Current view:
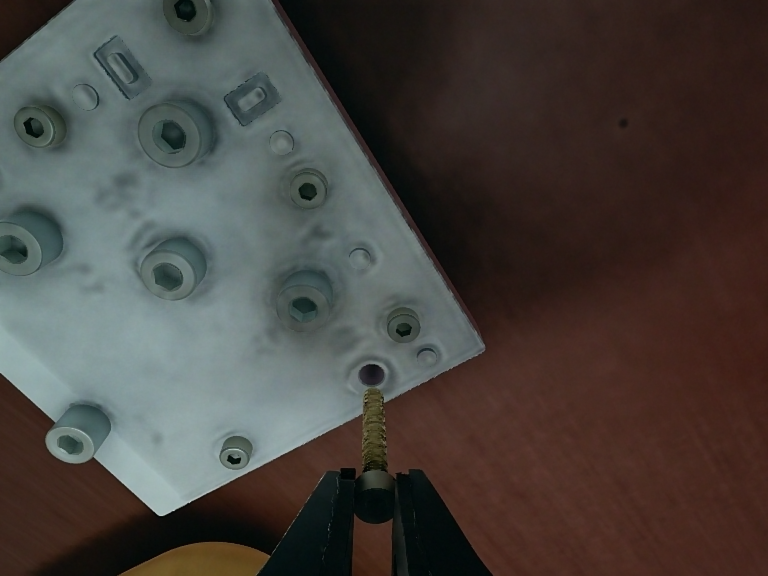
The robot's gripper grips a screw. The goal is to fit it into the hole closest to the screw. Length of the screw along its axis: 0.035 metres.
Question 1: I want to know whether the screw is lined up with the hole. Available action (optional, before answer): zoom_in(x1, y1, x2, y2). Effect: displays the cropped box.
zoom_in(270, 300, 470, 500)
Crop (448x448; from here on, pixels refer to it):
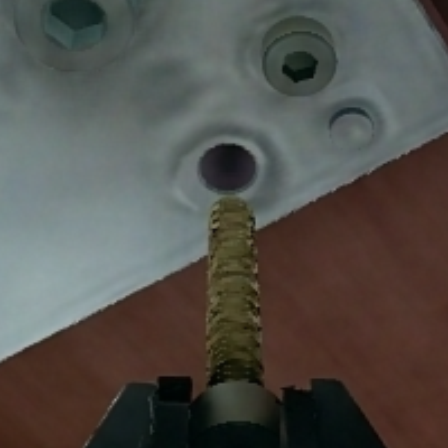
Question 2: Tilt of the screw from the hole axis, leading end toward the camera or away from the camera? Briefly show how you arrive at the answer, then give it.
Leading end at (231, 210)
30 mm back along its center line: (236, 418)
If it were straight, that would be at (229, 431)
The difference has a component of 12.3 px toward the camera
At about 9.16 px/mm, that's 12.3 / 9.16 = 1.3 mm
Its back end leans asin(1.3 / 30) = 2° that way, so its leading end points away from the camera
So: Away
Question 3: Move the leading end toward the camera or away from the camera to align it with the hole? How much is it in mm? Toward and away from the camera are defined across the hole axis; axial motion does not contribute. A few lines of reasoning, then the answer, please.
Leading end at (231, 210), hole at (227, 169)
Gap along the axis ≈ 12.3 mm
Pushed straight in, it lands at (232, 145)
Its miss has a component of 23.5 px toward the camera
Scale that way ≈ 7.29 px/mm
Offset = 23.5 / 7.29 = 3.2 mm
So: Away, 3.2 mm
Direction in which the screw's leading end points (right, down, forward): [-0.03, -0.38, 0.93]
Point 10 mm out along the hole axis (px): (226, 221)
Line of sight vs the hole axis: 34°
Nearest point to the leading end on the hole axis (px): (226, 235)
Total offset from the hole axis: 3.3 mm
